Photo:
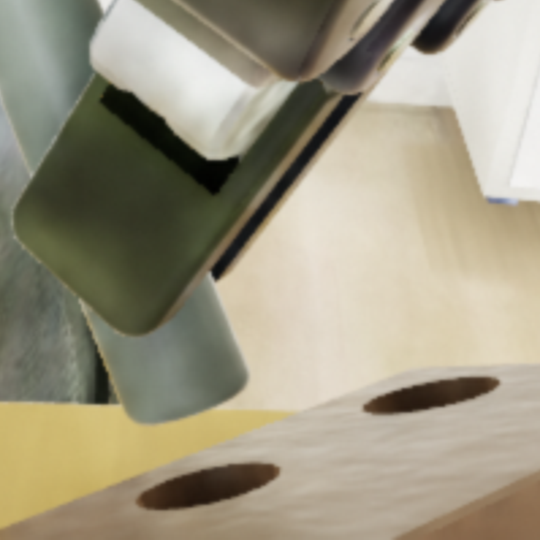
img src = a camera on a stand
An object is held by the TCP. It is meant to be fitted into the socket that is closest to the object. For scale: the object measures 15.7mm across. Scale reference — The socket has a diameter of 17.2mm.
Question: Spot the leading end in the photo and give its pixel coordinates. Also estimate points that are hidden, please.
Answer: (191, 404)
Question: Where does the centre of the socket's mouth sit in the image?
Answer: (207, 485)
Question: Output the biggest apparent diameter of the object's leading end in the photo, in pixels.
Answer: 130 px
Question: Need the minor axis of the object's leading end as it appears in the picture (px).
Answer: 26 px
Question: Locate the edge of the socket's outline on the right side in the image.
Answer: (280, 468)
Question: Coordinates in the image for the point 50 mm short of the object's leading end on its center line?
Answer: (39, 26)
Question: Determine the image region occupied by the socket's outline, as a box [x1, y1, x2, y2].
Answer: [136, 462, 280, 509]
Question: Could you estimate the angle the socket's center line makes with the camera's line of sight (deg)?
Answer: 77 degrees
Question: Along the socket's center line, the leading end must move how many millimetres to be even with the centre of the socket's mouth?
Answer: 9.2 mm
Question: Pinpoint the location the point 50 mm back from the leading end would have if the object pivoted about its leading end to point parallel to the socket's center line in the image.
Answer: (74, 16)
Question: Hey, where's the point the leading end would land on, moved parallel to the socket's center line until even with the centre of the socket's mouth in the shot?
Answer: (214, 480)
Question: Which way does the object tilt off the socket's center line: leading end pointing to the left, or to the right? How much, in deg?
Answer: right, 5 degrees
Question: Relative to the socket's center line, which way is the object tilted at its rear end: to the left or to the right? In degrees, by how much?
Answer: left, 5 degrees
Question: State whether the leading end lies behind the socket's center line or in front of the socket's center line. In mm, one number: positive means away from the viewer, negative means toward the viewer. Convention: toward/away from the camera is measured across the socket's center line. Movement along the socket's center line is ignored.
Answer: +1.7
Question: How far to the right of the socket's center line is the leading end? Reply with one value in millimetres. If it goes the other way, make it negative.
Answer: +1.0
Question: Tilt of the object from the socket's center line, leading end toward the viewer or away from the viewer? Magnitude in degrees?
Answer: away, 2 degrees
